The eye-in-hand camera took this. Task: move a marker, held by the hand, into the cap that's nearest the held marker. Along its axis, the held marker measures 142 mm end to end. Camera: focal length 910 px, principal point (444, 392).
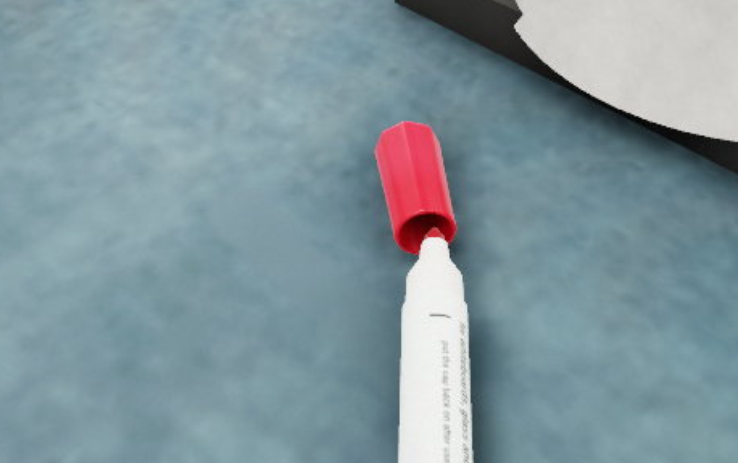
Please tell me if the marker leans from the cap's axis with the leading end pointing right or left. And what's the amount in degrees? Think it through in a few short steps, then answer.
Leading end at (434, 229)
50 mm back along its center line: (435, 396)
If it were straight, that would be at (472, 400)
The difference has a component of 35.3 px left
At about 4.81 px/mm, that's 35.3 / 4.81 = 7.3 mm
Its tail end leans asin(7.3 / 50) = 8° that way, so its leading end points right
Answer: 8 degrees right
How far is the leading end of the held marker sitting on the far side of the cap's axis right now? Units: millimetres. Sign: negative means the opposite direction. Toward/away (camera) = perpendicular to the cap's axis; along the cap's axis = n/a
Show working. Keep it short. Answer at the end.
Leading end at (434, 229), cap at (425, 233)
Gap along the axis ≈ 1.4 mm
Pushed straight in, it lands at (433, 225)
Its miss has a component of 6.2 px toward the camera
Scale that way ≈ 2.92 px/mm
Offset = 6.2 / 2.92 = 2.1 mm
Answer: -2.1
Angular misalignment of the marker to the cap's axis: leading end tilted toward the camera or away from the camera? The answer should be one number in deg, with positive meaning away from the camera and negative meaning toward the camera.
+4
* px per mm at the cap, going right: 4.1
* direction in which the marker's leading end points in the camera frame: [-0.01, -0.80, 0.61]
